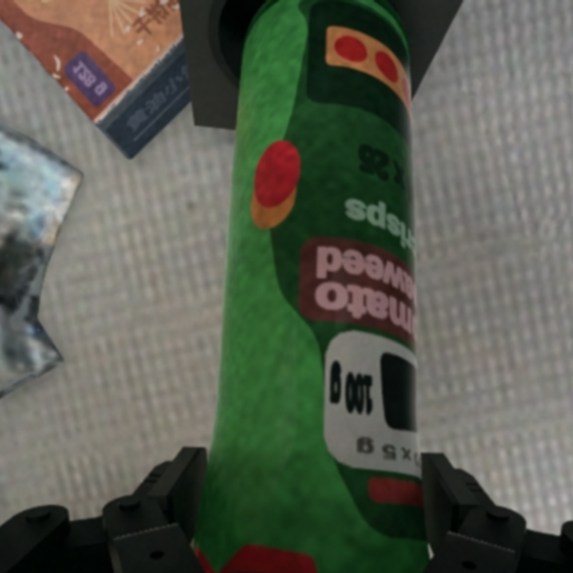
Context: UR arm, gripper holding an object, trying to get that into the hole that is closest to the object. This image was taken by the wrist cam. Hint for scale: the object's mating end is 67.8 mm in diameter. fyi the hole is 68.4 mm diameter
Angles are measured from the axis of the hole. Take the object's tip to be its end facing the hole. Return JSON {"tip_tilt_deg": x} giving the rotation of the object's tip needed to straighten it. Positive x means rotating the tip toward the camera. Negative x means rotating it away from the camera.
{"tip_tilt_deg": 9}
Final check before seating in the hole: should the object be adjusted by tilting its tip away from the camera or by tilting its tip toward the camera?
It should be adjusted by tilting its tip 9° toward the camera.
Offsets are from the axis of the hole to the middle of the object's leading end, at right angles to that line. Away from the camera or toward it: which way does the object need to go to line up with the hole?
toward
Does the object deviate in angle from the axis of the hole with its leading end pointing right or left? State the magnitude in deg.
Right, 1°
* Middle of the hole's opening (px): (303, 45)
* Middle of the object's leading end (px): (325, 65)
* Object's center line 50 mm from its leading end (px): (321, 165)
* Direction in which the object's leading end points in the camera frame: [0.04, -0.96, 0.28]
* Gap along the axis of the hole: 5.8 mm
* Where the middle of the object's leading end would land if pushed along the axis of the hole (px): (325, 52)
